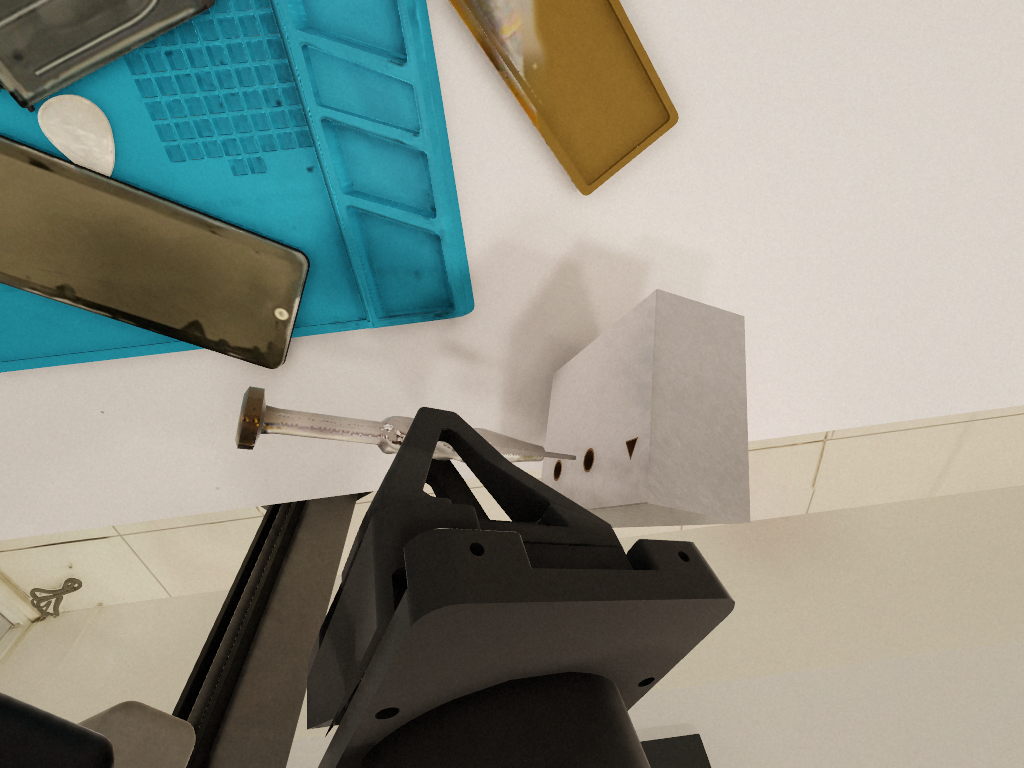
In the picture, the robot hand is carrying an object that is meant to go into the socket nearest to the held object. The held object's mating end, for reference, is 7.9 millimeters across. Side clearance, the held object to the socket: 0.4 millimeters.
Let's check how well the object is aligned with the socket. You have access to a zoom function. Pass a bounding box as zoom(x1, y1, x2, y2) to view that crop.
zoom(490, 420, 600, 530)
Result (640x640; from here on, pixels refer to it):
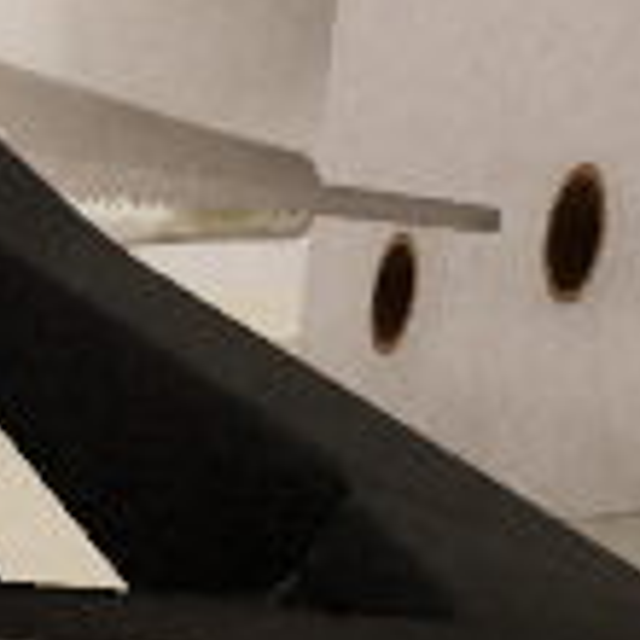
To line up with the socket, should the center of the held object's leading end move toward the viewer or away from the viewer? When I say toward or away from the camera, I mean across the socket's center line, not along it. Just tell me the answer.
Toward
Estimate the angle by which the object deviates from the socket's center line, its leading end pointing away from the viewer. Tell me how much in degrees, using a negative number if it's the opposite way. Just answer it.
15.4
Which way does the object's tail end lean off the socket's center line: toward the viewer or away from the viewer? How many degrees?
15.4° toward
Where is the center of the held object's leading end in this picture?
(494, 220)
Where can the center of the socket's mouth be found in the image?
(574, 234)
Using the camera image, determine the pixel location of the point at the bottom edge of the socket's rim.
(563, 292)
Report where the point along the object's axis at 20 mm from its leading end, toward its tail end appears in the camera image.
(270, 193)
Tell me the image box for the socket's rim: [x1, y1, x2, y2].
[548, 176, 601, 292]
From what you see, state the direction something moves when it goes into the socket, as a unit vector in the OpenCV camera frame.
[0.94, 0.23, 0.23]
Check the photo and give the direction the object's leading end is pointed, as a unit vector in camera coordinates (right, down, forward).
[0.86, 0.17, 0.49]
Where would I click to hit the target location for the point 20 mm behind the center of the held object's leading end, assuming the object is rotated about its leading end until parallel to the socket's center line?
(241, 166)
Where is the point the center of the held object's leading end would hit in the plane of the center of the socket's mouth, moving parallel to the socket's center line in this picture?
(554, 232)
